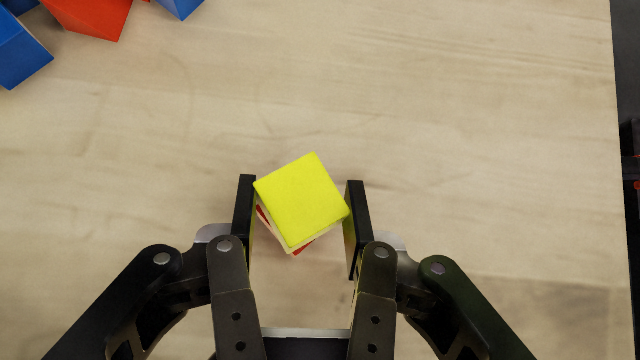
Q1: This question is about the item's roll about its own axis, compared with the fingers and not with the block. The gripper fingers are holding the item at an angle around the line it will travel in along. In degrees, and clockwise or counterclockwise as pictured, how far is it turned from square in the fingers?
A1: 32 degrees, counterclockwise

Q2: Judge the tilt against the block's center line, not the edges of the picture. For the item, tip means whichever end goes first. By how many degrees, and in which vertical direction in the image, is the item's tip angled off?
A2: 2° down

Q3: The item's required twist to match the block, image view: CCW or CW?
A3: CCW

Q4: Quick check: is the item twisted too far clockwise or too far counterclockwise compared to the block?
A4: clockwise
